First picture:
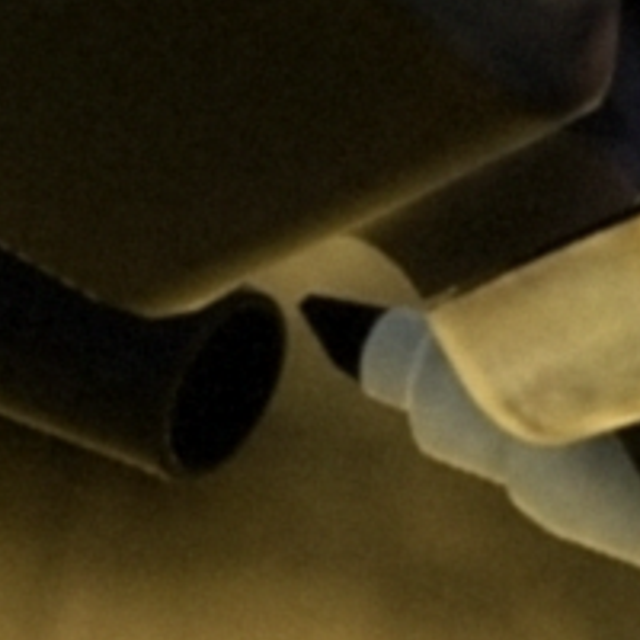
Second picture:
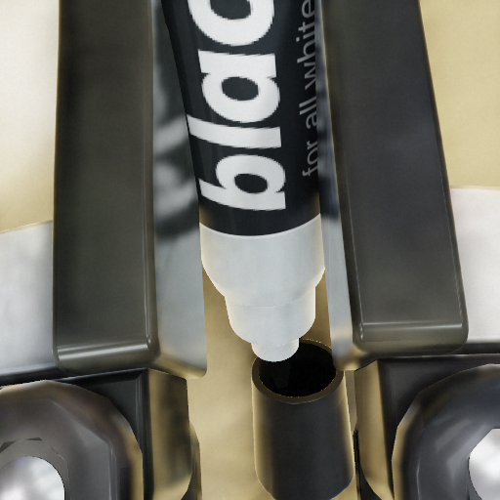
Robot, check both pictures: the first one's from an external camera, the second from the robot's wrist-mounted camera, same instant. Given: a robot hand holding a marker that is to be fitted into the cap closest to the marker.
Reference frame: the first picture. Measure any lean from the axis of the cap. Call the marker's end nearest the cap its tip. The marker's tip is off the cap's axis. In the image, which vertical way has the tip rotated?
Down
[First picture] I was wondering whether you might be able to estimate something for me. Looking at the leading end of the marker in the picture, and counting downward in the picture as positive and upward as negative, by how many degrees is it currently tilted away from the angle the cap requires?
+5°
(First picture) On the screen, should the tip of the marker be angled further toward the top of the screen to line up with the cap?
Yes
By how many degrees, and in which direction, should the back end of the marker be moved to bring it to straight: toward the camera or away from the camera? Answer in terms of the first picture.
4°, away from the camera
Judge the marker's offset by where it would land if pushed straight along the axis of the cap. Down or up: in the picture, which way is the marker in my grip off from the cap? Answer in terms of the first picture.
up
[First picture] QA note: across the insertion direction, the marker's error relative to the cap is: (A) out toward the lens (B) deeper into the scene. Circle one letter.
A
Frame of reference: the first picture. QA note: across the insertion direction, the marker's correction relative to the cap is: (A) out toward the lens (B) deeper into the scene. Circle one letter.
B
